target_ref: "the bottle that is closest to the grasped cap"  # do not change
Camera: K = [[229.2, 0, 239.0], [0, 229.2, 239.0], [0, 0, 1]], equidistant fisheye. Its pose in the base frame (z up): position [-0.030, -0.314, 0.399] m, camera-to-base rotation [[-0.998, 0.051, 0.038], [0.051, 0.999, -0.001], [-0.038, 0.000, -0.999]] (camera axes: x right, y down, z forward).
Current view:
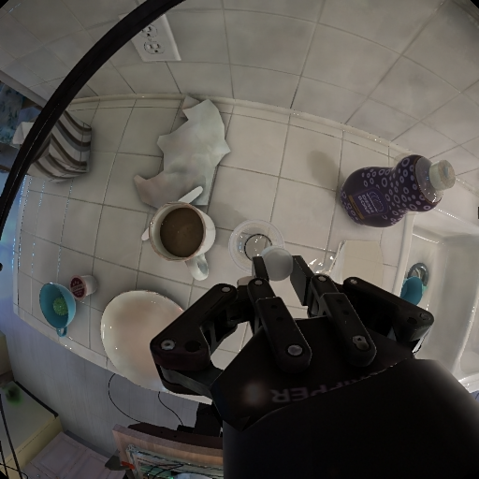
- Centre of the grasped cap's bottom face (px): [274, 261]
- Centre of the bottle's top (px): [258, 248]
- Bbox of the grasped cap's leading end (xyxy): [257, 245, 290, 277]
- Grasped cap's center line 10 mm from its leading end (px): [276, 264]
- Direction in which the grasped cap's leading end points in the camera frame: [-0.05, -0.09, 0.99]
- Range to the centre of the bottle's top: 20.3 cm
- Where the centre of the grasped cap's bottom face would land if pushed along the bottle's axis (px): [270, 258]
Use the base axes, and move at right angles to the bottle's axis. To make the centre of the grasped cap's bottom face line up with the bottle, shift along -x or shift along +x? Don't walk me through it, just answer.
+x
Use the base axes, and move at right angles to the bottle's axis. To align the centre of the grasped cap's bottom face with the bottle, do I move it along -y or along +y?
-y
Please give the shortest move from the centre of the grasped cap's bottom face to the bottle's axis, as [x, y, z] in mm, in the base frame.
[10.4, -9.9, 0.0]
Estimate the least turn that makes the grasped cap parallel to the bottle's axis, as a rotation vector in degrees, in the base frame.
[6, 5, 0]
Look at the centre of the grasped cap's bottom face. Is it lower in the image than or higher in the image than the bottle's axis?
Lower
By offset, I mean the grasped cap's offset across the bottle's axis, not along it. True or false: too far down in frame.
True
